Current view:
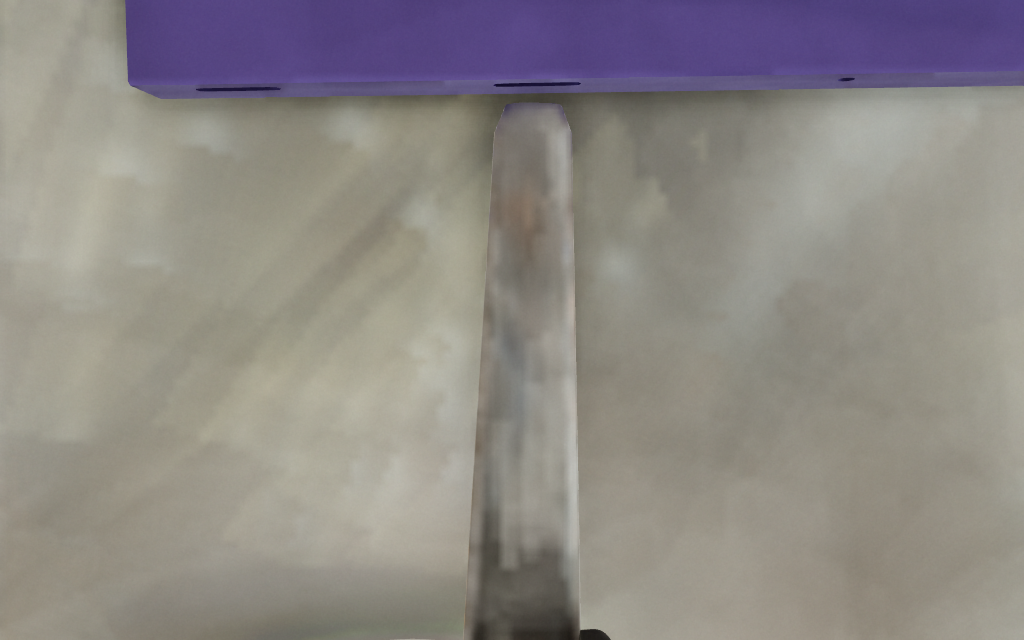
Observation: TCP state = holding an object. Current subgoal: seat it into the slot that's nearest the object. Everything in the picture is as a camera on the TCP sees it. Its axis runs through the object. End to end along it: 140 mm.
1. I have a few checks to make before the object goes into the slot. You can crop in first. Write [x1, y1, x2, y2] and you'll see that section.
[340, 30, 720, 410]
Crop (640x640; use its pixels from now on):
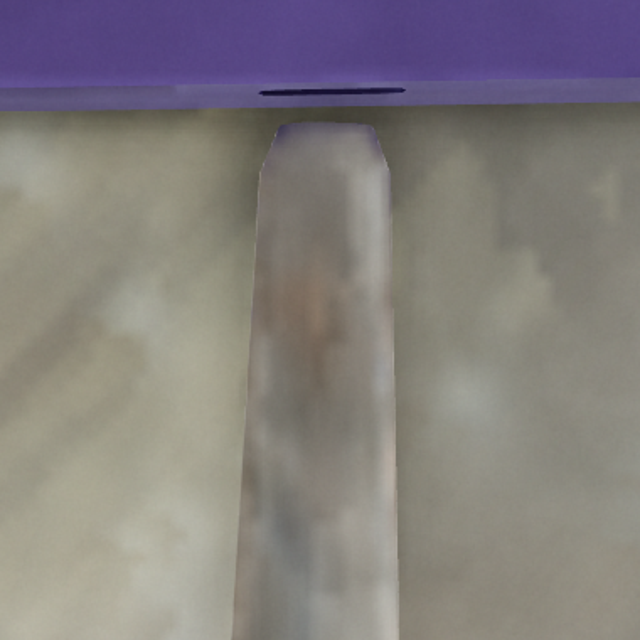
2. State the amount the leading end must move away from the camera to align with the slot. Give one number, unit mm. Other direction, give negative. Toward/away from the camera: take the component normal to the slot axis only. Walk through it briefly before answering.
Leading end at (325, 125), slot at (331, 91)
Gap along the axis ≈ 2.4 mm
Pushed straight in, it lands at (325, 96)
Its miss has a component of 4.3 px farther from the camera
Scale that way ≈ 2.58 px/mm
Offset = 4.3 / 2.58 = 1.7 mm
=> -1.7
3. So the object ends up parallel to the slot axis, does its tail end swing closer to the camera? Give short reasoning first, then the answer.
If it were straight, the object would be seen about 79° from end-on
It's seen about 69° from end-on
Its tail end leans 79 - 69 = 10° closer to the camera, so its leading end points farther from the camera
=> No
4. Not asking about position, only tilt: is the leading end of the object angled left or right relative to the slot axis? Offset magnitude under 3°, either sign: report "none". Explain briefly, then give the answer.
Leading end at (325, 125)
30 mm back along its center line: (318, 478)
If it were straight, that would be at (327, 480)
The difference has a component of 8.9 px left
At about 11.97 px/mm, that's 8.9 / 11.97 = 0.7 mm
Its tail end leans asin(0.7 / 30) = 1° that way, so its leading end points right
=> none
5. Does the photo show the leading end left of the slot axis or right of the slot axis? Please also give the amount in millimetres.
0.5 mm left
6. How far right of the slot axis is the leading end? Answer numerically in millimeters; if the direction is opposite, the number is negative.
-0.5
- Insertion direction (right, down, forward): [-0.01, -1.00, -0.06]
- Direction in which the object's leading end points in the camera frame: [0.02, -0.99, 0.13]
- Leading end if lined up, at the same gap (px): (332, 121)
